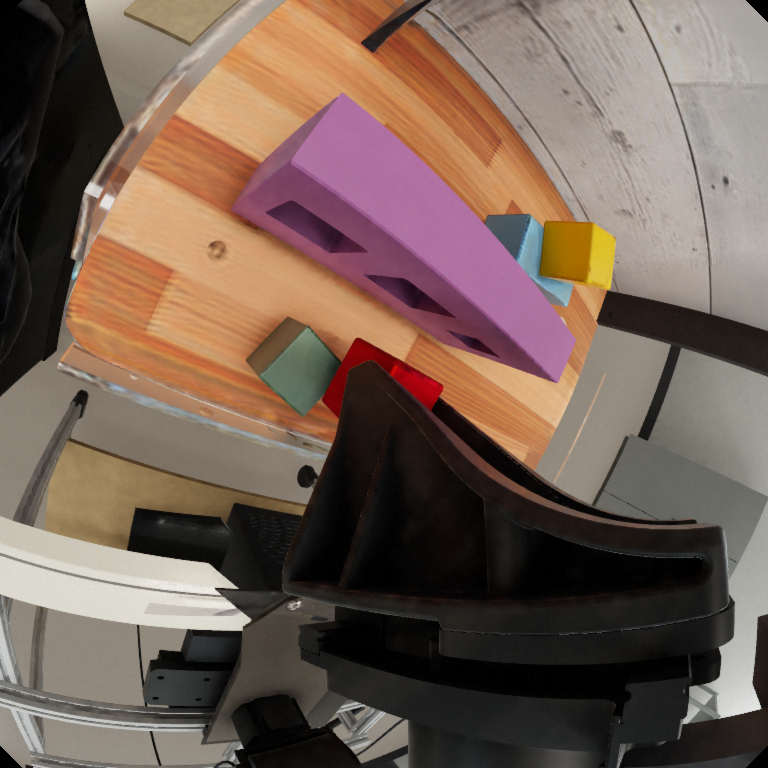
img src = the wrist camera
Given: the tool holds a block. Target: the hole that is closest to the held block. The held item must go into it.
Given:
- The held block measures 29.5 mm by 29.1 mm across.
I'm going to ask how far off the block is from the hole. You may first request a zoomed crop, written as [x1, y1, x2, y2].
[320, 200, 580, 460]
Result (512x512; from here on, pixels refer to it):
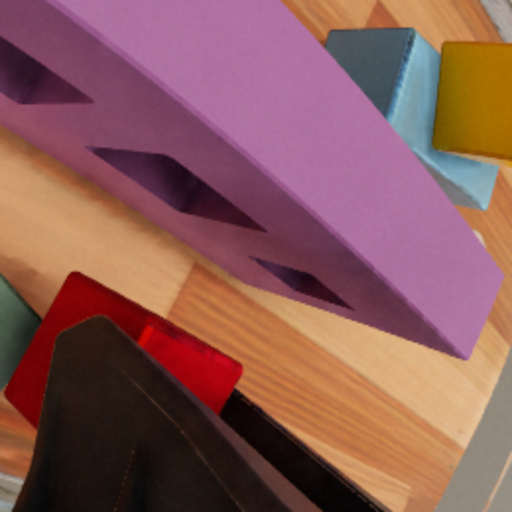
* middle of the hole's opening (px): (174, 187)
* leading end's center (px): (159, 316)
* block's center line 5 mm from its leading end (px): (146, 338)
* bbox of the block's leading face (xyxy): [69, 266, 249, 367]
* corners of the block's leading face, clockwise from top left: (69, 266), (163, 317), (249, 367), (153, 314)
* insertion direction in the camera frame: [0.45, -0.89, -0.03]
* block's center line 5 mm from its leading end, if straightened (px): (147, 338)
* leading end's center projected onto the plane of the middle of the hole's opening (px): (217, 202)
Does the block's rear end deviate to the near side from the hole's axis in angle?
no
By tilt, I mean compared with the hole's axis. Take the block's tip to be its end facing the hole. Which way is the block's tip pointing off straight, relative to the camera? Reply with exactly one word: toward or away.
toward
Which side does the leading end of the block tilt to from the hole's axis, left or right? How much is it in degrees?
right, 2°
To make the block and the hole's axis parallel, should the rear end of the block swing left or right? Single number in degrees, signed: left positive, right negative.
-2
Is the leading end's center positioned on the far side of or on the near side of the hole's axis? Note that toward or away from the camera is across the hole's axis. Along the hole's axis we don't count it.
near side
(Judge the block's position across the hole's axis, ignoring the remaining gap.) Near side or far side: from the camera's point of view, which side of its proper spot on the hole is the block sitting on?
Near side
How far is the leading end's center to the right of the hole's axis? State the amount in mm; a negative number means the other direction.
9.2
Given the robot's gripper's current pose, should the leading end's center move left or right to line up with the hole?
left
